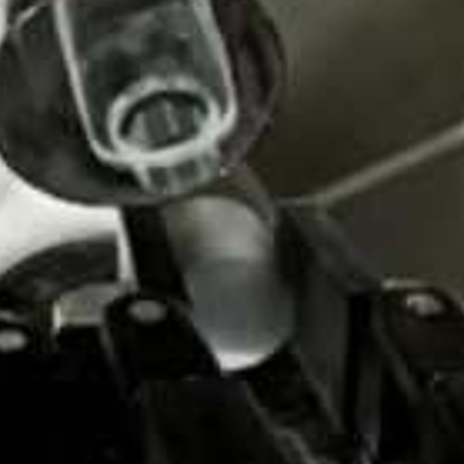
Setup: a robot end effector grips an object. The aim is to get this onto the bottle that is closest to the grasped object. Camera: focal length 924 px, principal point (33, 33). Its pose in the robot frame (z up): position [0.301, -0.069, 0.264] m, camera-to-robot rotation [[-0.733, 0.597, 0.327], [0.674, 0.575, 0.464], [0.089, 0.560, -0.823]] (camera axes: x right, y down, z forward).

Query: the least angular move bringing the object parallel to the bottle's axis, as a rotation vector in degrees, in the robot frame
[-13, 6, 0]
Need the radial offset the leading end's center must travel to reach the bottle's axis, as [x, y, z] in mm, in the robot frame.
[0.0, -0.8, 0.0]
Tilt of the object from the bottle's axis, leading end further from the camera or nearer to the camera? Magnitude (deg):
further, 14°
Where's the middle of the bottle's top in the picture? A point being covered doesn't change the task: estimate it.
(177, 165)
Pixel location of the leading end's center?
(206, 251)
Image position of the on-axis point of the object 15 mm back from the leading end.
(223, 301)
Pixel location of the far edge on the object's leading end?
(222, 300)
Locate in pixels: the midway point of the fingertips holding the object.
(211, 250)
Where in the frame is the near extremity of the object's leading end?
(190, 199)
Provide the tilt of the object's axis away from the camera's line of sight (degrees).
35°
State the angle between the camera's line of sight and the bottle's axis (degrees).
44°
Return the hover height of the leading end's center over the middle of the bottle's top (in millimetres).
22.8 mm
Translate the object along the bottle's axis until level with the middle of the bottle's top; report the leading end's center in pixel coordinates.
(179, 167)
